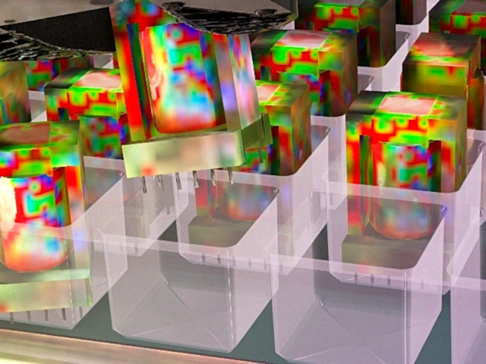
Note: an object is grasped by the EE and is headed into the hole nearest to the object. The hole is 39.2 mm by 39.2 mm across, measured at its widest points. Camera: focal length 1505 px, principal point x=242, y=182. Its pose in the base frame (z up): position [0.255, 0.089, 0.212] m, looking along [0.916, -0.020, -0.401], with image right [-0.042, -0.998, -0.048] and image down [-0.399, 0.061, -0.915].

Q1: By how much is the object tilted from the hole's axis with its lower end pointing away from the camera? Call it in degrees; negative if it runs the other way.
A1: -15

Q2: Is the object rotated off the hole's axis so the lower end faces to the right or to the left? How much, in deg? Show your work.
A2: Lower end at x=204, y=177
30 mm back along its center line: x=187, y=71
If it were straight, that would be at x=198, y=76
The difference has a component of 10.3 px to the left
At about 3.66 px/mm, that's 10.3 / 3.66 = 2.8 mm
Its top leans asin(2.8 / 30) = 5° that way, so its lower end points to the right
=> 5 deg right

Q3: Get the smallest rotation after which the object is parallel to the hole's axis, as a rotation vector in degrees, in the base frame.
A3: [6, -14, 0]

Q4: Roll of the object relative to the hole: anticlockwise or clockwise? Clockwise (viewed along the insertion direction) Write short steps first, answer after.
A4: Across its lower end, its midline runs from x=161, y=182 to x=248, y=172
Matched to the hole, that would run from x=163, y=181 to x=247, y=173
So it's rolled about 6° anticlockwise
=> Anticlockwise

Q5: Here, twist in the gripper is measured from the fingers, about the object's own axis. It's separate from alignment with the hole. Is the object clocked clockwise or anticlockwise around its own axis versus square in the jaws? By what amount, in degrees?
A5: 2 deg anticlockwise

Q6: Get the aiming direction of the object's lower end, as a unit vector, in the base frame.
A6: [-0.25, -0.10, -0.96]

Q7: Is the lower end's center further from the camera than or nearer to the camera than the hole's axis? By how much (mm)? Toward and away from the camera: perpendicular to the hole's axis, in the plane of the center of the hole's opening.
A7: 3.9 mm further

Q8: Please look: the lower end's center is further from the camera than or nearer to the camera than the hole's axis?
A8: Further

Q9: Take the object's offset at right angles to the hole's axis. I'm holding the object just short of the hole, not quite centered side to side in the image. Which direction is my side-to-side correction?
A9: Leftward.

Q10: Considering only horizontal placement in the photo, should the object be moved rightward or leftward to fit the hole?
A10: It should be moved leftward.

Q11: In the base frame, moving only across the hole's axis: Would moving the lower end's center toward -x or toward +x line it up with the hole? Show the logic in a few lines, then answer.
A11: Move to the right ≈ -4.6 mm, along [0.01, -1.00, 0.00]
Move further from the camera ≈ -3.9 mm, along [1.00, 0.01, 0.00]
x: -4.6 × 0.01 + -3.9 × 1.0 = -3.9 mm
=> -x
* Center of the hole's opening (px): x=190, y=209
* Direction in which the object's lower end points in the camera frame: [0.15, 0.98, 0.16]
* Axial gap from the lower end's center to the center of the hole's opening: 7.7 mm
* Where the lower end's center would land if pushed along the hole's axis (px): x=206, y=202
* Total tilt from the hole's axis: 16 deg
